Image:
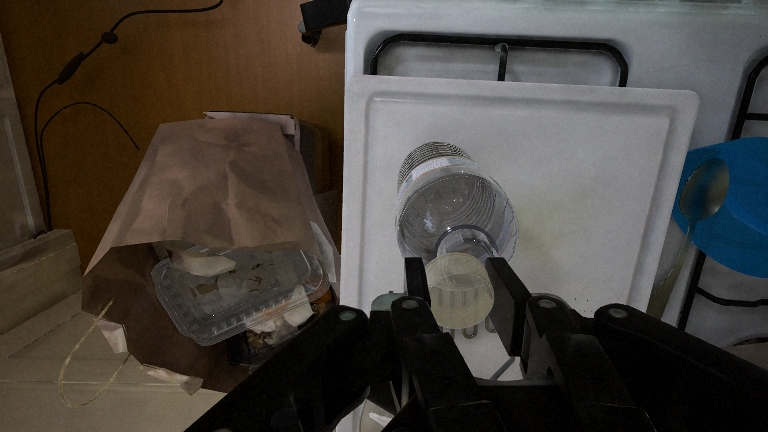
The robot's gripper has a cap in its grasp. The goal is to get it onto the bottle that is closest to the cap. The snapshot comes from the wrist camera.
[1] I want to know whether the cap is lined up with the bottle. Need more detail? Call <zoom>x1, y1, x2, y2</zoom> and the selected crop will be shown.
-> <zoom>380, 200, 550, 370</zoom>
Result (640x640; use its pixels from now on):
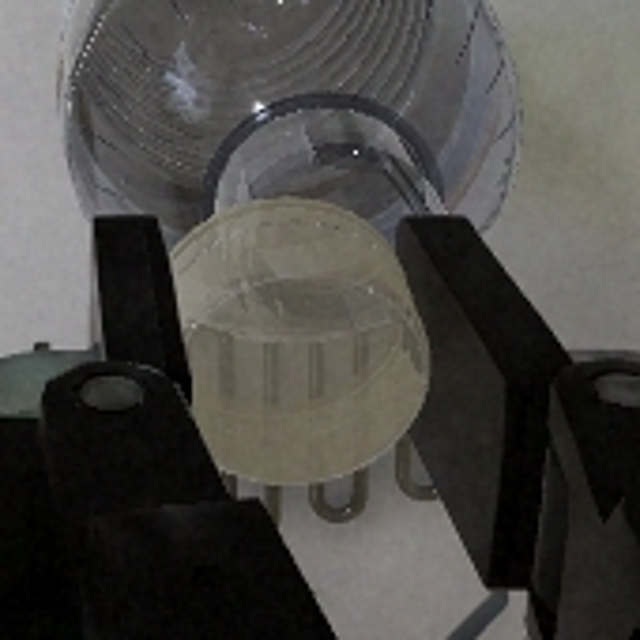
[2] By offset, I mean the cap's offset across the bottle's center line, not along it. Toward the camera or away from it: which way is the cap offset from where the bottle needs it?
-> Away
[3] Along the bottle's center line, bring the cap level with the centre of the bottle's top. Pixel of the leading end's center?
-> (270, 280)
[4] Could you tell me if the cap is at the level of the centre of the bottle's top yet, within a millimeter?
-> no
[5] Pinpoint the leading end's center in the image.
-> (277, 309)
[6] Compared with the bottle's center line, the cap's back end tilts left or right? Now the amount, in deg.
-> right, 0.1°
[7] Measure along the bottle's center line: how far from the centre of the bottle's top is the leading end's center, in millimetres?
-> 7.5 mm
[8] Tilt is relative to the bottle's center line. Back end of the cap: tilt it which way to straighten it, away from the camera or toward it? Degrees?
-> Toward the camera, 8.7°
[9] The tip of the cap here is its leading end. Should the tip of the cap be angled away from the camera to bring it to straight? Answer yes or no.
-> yes
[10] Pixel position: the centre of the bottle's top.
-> (335, 245)
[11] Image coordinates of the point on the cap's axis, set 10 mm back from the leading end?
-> (293, 365)
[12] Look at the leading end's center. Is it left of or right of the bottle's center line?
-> left
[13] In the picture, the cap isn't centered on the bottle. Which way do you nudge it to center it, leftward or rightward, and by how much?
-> Rightward, 8.1 mm
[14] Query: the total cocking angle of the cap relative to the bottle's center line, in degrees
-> 8.7°
